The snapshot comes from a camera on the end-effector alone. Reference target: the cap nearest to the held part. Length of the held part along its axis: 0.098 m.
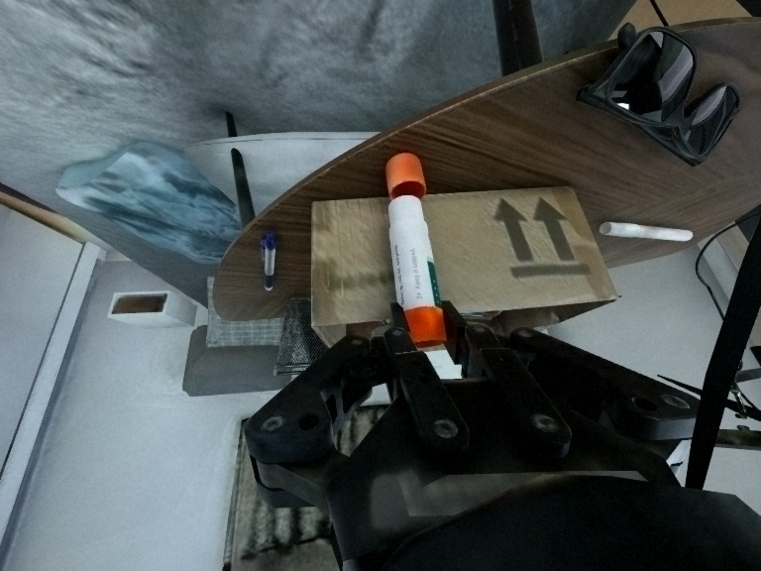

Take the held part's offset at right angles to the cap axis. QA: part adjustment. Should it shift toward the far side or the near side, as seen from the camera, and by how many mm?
Near side, 5 mm
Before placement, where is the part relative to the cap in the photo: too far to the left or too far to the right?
It's too far to the left.
